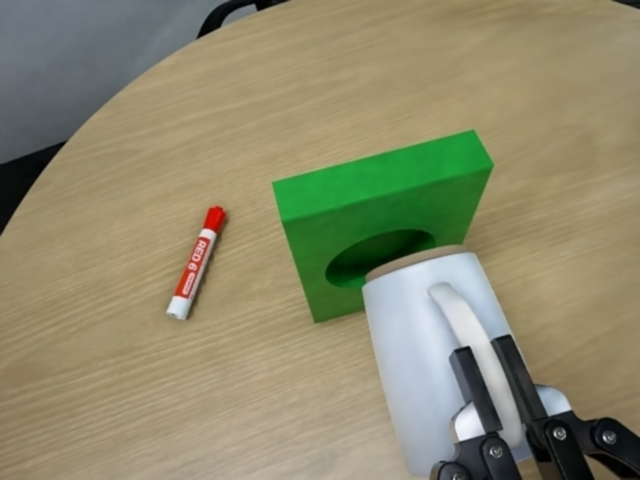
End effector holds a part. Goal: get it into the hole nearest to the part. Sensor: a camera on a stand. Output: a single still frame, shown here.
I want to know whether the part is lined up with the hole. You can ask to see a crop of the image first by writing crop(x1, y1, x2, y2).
crop(230, 110, 600, 480)
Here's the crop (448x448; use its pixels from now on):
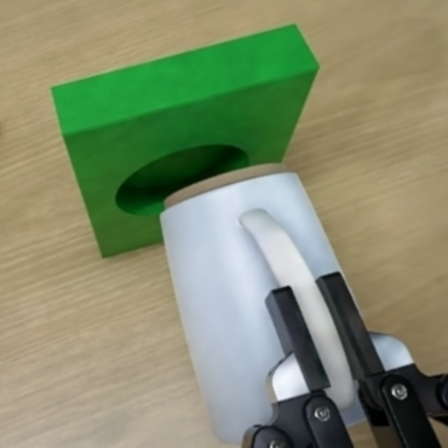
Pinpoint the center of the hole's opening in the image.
(182, 183)
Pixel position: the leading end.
(222, 184)
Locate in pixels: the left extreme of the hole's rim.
(117, 206)
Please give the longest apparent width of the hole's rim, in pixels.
140 px
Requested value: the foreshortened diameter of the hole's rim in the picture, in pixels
57 px
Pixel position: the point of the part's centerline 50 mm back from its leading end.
(251, 271)
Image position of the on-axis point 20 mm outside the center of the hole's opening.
(192, 213)
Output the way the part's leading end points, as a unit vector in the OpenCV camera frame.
[-0.26, -0.93, 0.26]
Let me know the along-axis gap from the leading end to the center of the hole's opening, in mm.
13 mm
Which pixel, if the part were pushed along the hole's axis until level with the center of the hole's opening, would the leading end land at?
(215, 164)
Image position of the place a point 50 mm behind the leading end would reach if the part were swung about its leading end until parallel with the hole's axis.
(256, 266)
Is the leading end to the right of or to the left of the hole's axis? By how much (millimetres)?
right, 22 mm
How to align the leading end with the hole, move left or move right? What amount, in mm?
left, 22 mm
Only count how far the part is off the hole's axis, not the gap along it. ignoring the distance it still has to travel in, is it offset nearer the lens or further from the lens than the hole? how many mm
nearer the lens, 9 mm
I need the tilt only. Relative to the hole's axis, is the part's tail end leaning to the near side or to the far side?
far side
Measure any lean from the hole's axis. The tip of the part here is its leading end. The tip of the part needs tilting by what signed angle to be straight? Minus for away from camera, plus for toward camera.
-14°
